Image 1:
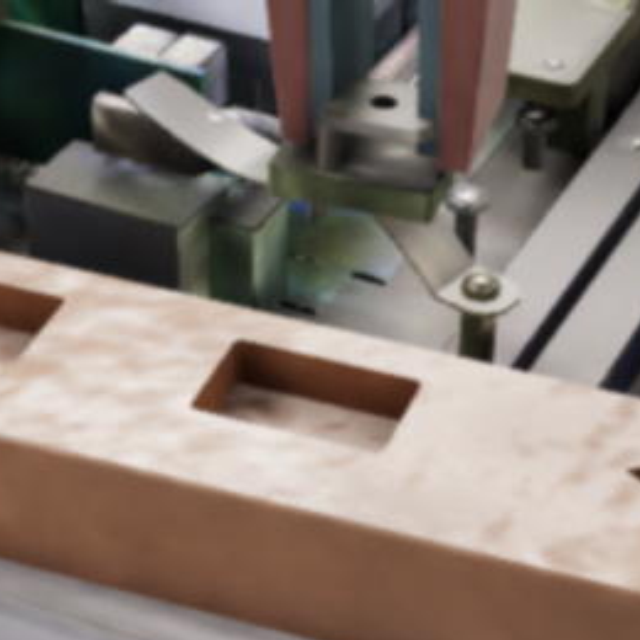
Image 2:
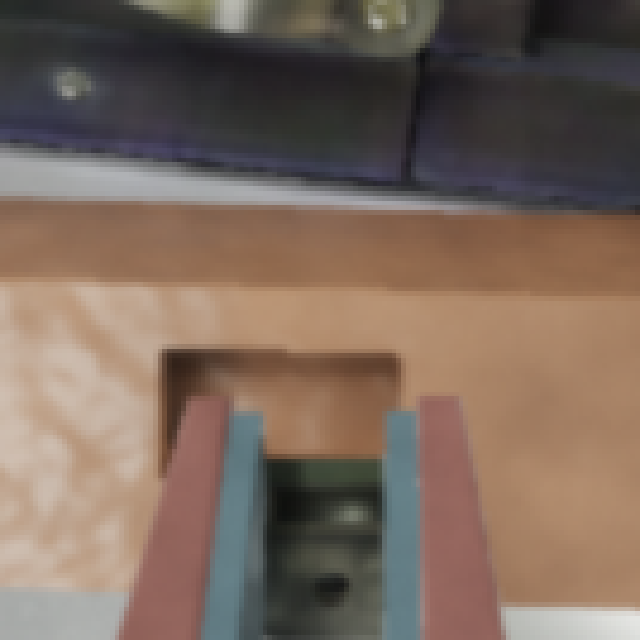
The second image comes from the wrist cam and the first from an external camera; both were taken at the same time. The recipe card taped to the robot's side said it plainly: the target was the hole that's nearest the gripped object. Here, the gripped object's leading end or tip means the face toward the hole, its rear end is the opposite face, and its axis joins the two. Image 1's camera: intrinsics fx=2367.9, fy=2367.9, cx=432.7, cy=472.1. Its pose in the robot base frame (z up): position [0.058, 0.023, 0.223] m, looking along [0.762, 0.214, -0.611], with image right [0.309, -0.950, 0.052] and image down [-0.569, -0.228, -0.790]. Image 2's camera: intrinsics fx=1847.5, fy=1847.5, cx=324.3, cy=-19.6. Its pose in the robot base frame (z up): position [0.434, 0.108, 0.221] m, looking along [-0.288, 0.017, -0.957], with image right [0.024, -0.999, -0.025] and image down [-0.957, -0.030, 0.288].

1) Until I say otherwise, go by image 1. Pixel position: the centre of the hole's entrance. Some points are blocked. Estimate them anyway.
(307, 394)

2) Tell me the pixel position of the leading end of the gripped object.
(361, 187)

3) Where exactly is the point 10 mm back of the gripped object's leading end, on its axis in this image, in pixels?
(363, 122)

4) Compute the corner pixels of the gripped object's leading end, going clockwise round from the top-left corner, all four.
(295, 151), (454, 178), (430, 224), (266, 195)

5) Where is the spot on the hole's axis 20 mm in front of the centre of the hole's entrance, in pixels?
(309, 277)

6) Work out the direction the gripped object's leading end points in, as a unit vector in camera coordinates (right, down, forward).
[-0.05, 0.80, 0.60]

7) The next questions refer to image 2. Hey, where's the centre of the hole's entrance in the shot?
(279, 420)

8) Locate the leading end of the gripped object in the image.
(309, 513)

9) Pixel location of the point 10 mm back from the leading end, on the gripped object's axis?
(304, 569)

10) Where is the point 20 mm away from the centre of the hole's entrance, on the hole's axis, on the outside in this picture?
(270, 514)

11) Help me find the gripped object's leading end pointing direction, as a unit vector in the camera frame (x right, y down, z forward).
[0.03, -0.28, 0.96]

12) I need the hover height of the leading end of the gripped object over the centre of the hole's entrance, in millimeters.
31.4 mm

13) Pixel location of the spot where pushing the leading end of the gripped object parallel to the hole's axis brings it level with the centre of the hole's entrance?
(317, 365)

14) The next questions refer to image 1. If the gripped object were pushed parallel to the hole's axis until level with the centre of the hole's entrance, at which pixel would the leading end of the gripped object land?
(353, 372)

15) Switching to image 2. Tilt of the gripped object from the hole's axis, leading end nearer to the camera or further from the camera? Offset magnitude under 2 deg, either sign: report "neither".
neither

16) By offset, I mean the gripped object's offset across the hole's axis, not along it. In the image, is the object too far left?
No

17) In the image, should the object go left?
Yes

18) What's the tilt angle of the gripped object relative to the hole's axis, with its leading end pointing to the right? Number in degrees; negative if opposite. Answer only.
1

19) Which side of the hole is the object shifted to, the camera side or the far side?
The camera side, 7.8 mm.

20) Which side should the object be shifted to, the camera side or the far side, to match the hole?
The far side, 7.8 mm.

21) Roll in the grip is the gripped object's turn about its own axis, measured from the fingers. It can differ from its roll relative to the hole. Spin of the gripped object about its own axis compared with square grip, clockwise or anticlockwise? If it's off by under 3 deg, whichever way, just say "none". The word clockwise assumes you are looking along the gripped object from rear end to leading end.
none

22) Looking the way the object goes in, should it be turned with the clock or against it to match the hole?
With it

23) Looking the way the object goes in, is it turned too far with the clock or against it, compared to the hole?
Against it

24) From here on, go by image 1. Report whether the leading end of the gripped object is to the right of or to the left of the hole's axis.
right

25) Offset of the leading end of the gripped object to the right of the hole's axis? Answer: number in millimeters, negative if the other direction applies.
6.7
